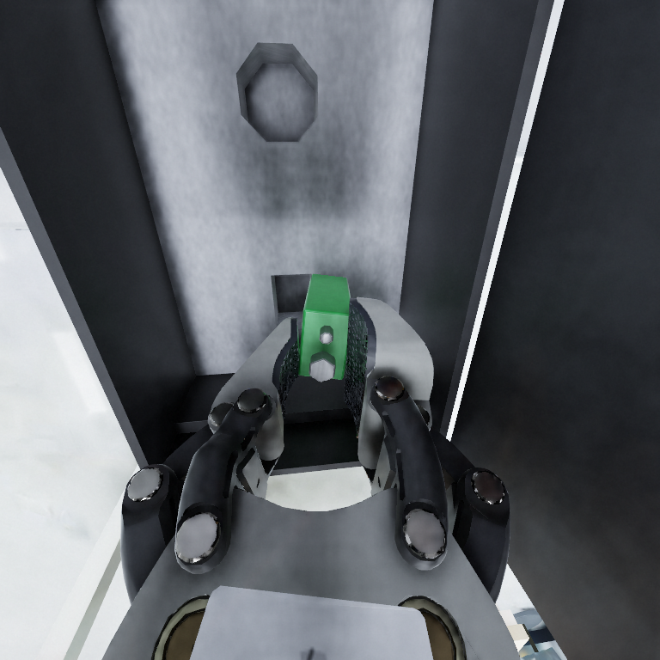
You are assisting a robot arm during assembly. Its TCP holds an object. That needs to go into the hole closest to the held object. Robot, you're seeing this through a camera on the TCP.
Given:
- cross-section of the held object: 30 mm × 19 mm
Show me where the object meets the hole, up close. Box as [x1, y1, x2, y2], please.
[230, 210, 410, 390]
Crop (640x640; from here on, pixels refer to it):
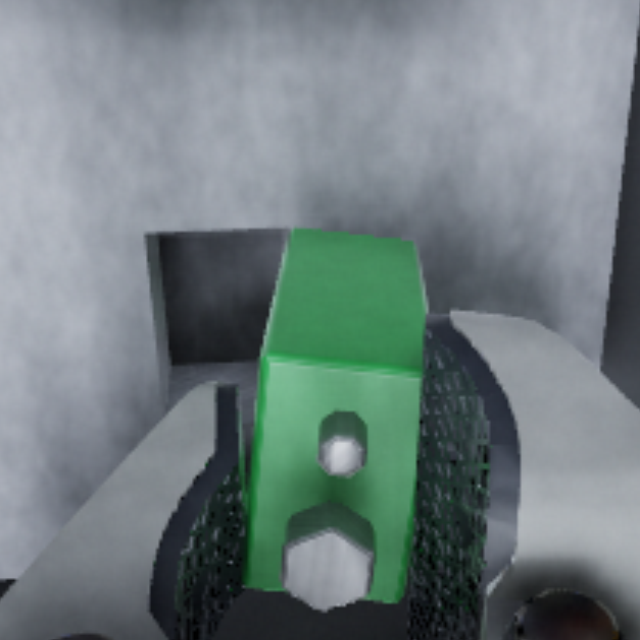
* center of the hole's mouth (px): [224, 331]
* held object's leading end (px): [342, 327]
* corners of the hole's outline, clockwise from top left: [143, 232], [290, 226], [297, 420], [163, 428]
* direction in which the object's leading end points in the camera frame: [0.00, -0.44, 0.90]
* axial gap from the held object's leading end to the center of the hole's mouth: 2.8 mm
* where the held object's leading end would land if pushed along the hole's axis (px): [340, 320]
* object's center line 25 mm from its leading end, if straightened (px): [362, 400]
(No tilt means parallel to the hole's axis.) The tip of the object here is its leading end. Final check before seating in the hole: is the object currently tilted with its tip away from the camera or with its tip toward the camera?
It is tilted with its tip 3° away from the camera.
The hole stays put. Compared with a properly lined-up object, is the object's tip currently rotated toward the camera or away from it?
The tip is rotated 3° away from the camera.
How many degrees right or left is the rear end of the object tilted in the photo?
7° left.
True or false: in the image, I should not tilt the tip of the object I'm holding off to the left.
False
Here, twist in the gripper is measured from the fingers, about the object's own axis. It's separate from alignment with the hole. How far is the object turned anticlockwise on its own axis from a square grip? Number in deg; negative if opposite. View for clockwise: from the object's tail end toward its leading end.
-7
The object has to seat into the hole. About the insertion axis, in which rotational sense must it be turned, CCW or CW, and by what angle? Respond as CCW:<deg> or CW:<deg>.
CCW:7
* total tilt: 7°
